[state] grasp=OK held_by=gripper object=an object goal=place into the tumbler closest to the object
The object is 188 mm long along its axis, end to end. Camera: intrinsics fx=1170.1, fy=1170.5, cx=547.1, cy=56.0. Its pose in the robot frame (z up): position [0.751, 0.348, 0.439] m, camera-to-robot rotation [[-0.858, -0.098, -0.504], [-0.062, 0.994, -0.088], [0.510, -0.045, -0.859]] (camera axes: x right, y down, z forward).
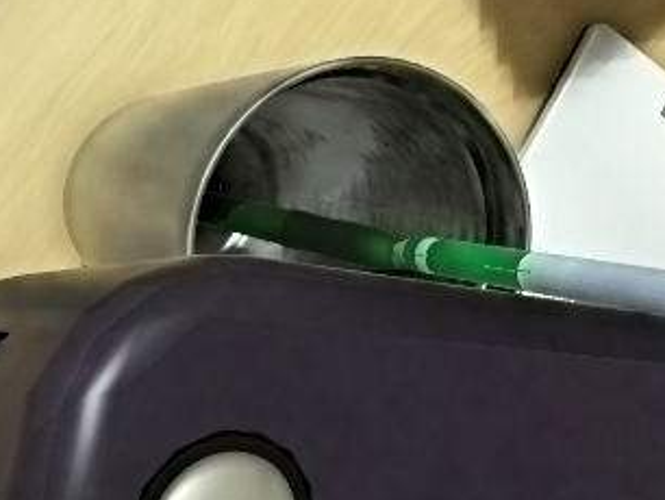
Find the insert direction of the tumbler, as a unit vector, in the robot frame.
[0.00, 0.00, -1.00]

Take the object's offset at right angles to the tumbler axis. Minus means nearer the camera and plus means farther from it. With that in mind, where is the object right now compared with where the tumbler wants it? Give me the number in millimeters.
+4.0 mm

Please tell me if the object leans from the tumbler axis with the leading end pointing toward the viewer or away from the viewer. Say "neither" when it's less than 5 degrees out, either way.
neither

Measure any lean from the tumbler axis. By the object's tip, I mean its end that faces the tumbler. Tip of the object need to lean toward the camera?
No

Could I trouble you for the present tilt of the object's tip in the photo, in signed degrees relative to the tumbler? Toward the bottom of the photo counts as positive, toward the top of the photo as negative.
+1.9°

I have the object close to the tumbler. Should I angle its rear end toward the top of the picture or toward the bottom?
Bottom

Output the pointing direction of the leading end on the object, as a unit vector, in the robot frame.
[0.05, 0.02, -1.00]

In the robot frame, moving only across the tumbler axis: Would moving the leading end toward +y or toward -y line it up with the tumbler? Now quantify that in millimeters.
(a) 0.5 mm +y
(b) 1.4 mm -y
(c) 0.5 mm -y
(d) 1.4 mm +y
b

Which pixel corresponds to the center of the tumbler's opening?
(372, 241)

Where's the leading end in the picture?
(392, 249)

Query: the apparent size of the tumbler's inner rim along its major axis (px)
362

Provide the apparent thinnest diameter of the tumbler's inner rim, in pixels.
325

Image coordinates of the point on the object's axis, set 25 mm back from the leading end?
(448, 258)

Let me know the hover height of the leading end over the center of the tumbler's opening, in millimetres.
2.2

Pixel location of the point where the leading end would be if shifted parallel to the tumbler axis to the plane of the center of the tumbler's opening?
(388, 248)
